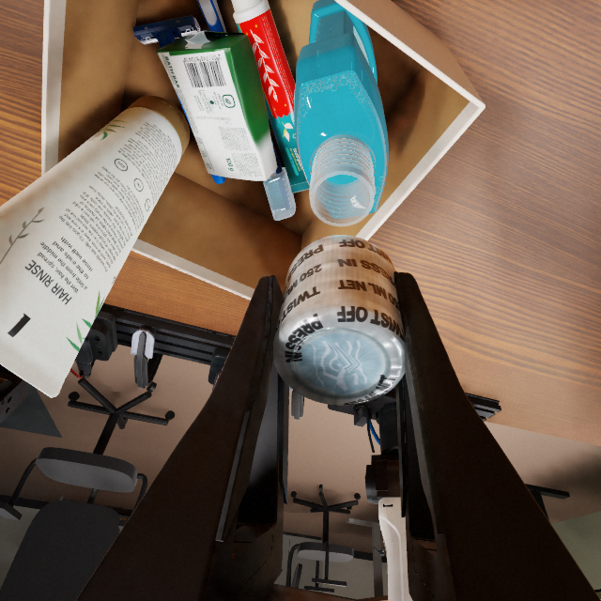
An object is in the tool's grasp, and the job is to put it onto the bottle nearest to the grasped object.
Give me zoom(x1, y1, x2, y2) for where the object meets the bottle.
zoom(190, 120, 550, 480)
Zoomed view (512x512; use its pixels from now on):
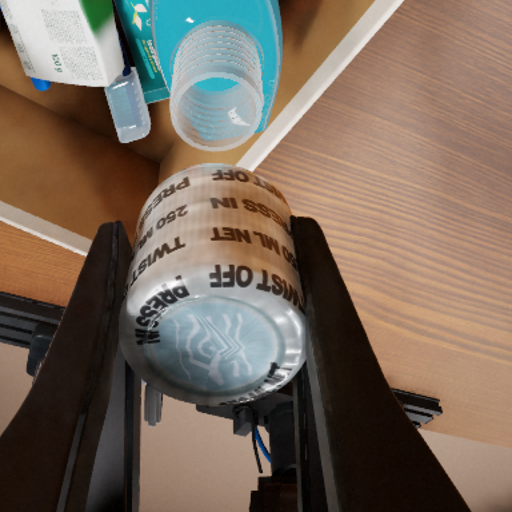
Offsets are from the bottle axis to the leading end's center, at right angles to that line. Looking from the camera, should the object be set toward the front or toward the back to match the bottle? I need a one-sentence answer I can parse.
It should be set toward the front.
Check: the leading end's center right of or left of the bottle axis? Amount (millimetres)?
right, 0.1 mm
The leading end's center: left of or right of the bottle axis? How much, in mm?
right, 0.1 mm
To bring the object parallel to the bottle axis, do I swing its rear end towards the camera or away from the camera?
away
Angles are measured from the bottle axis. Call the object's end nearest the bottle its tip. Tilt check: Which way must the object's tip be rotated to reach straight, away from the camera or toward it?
The tip must be rotated 11° toward the camera.
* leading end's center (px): [214, 225]
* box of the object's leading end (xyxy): [143, 160, 288, 282]
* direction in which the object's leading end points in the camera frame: [0.10, -0.59, 0.80]
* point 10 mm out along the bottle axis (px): [215, 137]
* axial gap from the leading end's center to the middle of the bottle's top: 37.9 mm
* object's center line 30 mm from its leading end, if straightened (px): [212, 343]
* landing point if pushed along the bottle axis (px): [216, 124]
